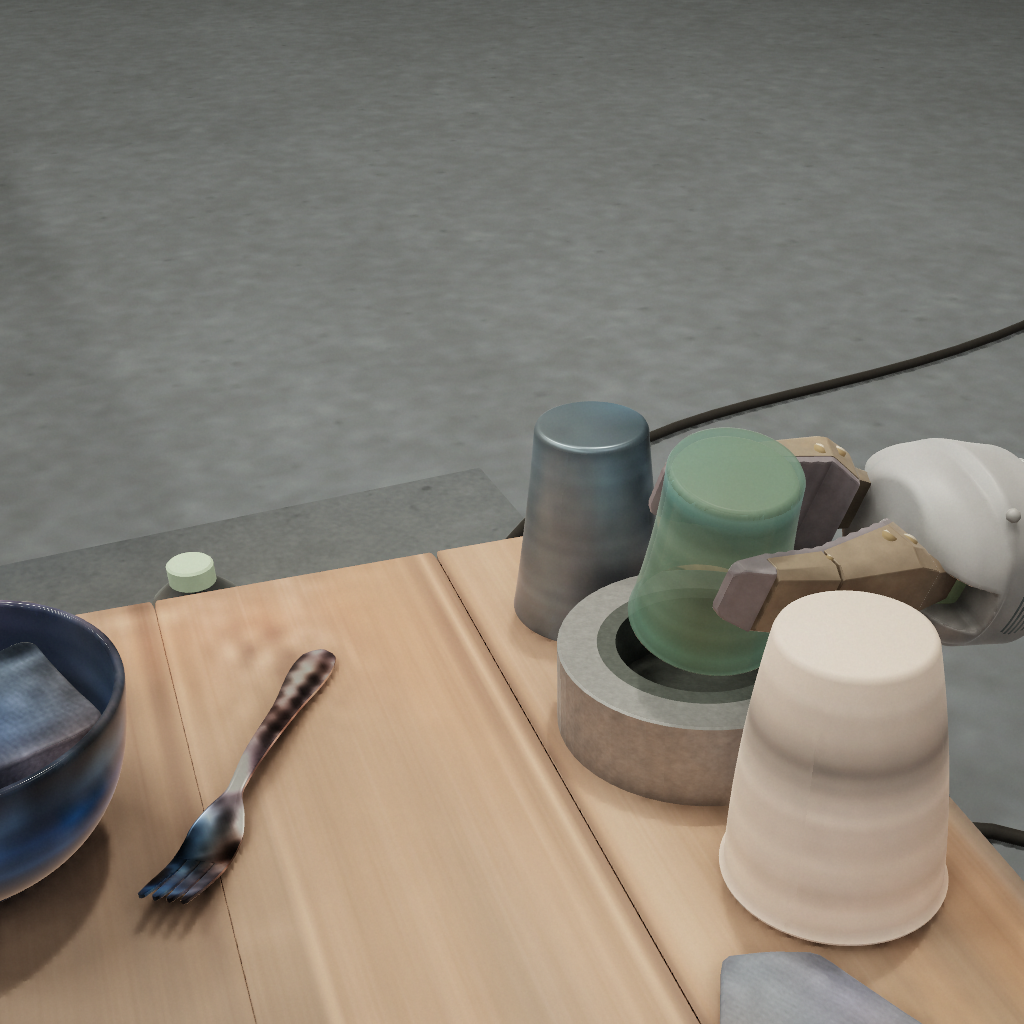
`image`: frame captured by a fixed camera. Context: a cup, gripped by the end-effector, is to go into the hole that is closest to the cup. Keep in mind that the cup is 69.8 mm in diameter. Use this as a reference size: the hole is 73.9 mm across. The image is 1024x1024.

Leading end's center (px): (707, 617)
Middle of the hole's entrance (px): (700, 642)
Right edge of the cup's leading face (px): (788, 627)
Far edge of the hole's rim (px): (703, 597)
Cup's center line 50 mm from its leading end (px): (724, 532)
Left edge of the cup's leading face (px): (627, 607)
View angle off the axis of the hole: 57°
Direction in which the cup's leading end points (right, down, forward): [-0.06, 0.74, 0.67]
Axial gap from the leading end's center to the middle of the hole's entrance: 9 mm
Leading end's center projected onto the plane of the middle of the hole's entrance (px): (706, 635)
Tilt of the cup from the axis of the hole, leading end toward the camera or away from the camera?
Away
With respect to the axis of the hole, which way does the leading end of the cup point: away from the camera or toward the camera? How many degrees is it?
Away, 12°
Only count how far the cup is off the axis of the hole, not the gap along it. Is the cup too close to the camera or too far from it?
Too far
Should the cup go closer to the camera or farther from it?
Closer
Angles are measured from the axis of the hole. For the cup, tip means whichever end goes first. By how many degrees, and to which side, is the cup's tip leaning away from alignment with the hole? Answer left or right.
6 degrees, left
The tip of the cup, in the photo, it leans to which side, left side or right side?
left
